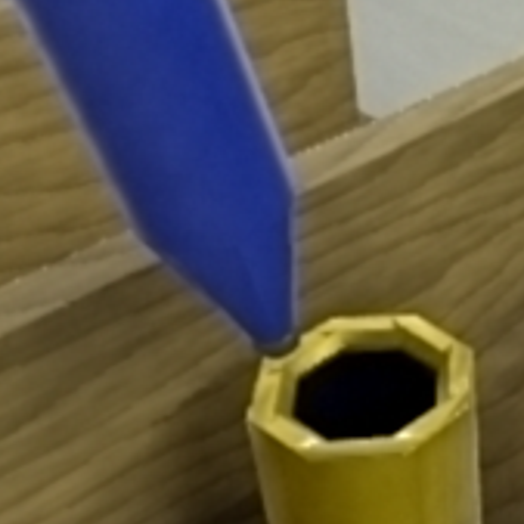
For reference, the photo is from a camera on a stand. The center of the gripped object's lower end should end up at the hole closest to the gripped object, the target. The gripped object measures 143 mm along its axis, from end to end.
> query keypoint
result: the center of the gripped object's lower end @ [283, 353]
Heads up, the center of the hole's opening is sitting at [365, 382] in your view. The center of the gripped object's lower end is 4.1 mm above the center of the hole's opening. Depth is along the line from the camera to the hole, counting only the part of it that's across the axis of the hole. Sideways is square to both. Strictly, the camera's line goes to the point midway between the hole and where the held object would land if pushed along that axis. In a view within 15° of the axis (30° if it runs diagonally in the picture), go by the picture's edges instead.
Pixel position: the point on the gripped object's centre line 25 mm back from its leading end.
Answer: [164, 89]
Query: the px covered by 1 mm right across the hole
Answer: 13.0
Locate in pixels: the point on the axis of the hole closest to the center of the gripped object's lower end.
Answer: [361, 346]
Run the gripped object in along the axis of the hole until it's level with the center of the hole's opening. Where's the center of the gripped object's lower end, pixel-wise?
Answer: [289, 389]
